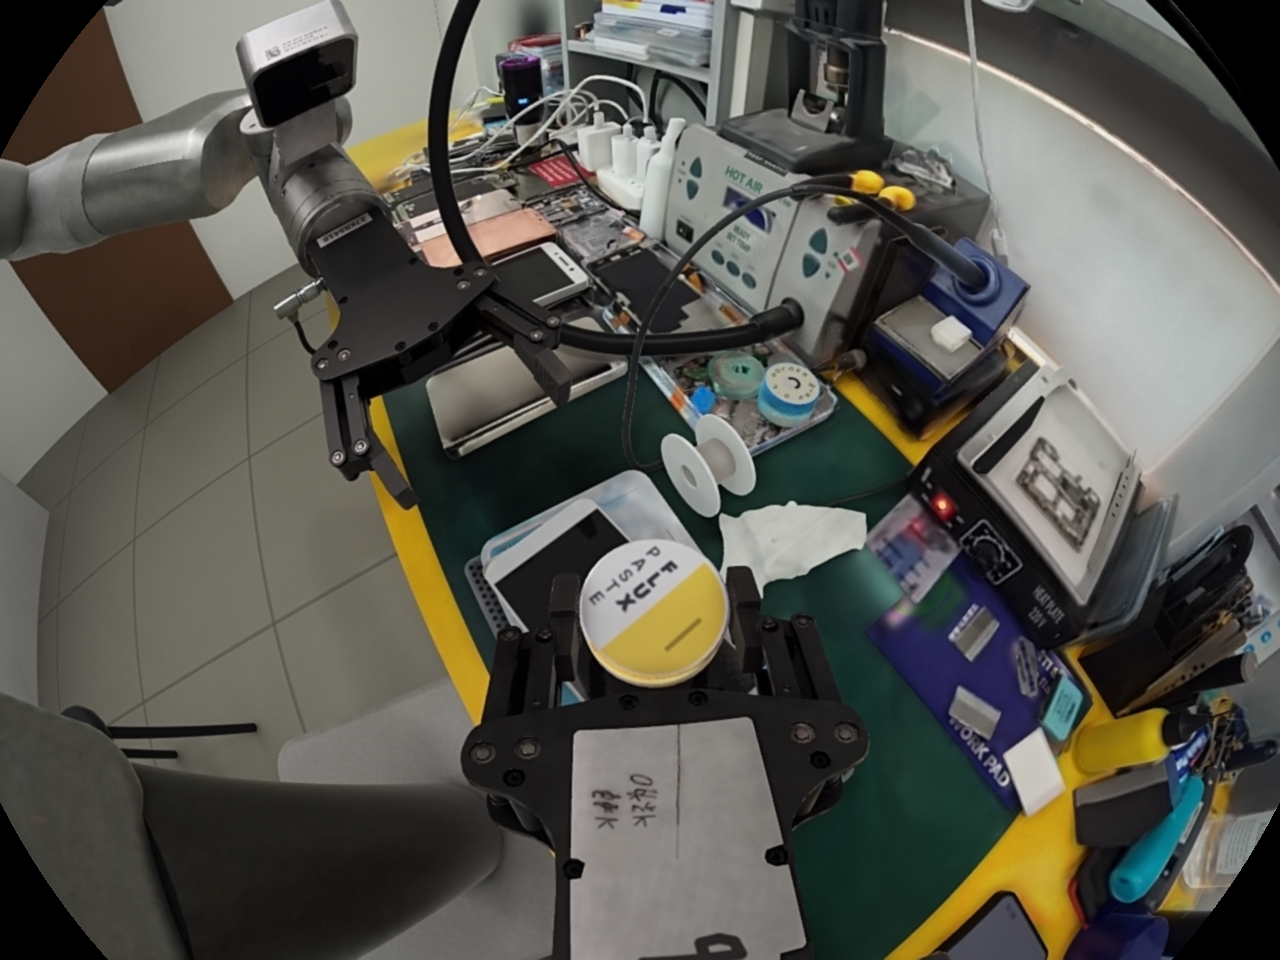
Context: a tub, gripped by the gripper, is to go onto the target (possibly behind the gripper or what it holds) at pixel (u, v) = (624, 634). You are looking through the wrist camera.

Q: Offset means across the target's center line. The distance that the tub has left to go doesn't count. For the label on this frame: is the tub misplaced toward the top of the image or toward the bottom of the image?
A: Bottom
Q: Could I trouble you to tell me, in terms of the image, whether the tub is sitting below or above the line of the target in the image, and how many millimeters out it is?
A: Below, 5.9 mm
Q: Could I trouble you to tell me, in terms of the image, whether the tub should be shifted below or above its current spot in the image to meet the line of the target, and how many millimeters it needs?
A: Above, 5.9 mm
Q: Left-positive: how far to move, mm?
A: 11.6 mm
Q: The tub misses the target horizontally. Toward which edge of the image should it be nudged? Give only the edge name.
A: left
